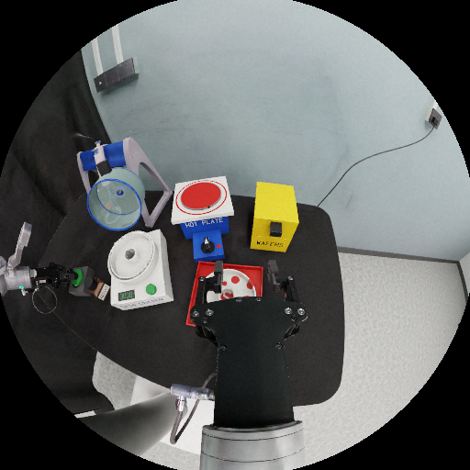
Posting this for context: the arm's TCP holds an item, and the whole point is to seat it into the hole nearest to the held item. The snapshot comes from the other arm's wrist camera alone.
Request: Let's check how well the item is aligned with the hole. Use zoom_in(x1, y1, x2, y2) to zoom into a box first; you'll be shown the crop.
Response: zoom_in(30, 230, 130, 330)
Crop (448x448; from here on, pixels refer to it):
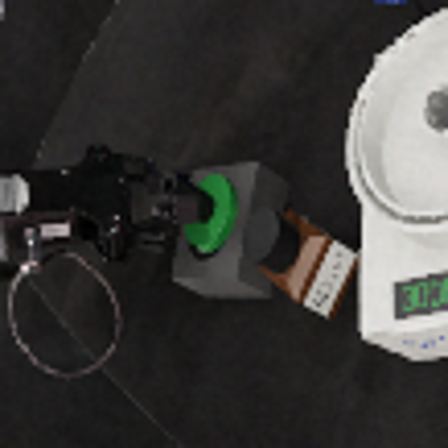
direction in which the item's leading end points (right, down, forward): [0.01, 0.56, 0.83]
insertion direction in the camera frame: [0.01, 0.58, 0.82]
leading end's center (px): [214, 214]
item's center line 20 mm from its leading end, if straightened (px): [195, 202]
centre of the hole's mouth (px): [210, 222]
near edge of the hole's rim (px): [229, 234]

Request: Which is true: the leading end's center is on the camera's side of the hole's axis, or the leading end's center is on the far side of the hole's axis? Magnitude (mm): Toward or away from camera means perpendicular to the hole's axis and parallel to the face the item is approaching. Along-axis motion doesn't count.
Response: Unclear from this view: probably between 22.0 mm to the camera's side and 0.0 mm. A closer look or another angle would help.
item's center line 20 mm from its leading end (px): [195, 202]
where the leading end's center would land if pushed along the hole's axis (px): [218, 217]
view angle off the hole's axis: 55.1°
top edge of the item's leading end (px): [228, 180]

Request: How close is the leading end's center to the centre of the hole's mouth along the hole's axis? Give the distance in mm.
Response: Hard to tell at this size: roughly 0 to 59 mm. A closer look would help.
